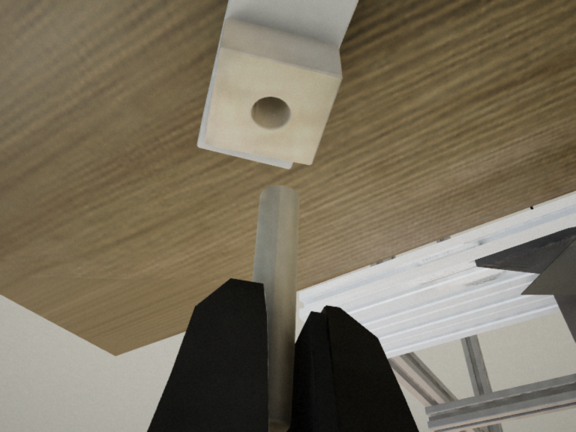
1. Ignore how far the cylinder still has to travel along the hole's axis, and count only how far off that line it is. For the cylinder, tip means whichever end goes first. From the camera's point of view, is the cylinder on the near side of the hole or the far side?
The far side.
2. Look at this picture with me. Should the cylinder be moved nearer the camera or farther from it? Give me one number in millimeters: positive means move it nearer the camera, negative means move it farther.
+3.5 mm
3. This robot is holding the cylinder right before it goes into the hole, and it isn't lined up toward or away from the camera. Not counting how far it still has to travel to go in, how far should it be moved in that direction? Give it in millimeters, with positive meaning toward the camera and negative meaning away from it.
+3.5 mm
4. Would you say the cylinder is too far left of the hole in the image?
No
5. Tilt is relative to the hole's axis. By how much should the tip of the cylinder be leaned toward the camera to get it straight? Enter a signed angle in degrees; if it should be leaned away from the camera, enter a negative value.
-5°
